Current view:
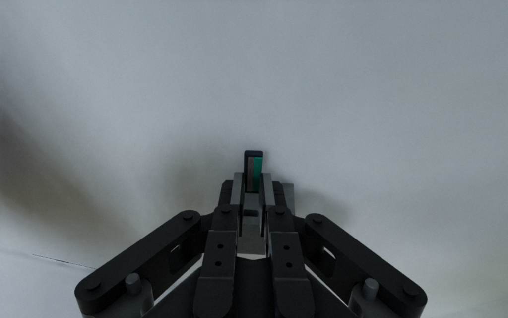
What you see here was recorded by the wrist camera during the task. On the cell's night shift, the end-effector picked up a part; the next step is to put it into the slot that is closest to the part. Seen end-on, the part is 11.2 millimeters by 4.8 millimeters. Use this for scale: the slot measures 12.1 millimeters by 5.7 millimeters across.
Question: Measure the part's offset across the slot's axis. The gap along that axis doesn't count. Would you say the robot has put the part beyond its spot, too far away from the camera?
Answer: Yes
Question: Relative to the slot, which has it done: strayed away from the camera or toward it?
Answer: away
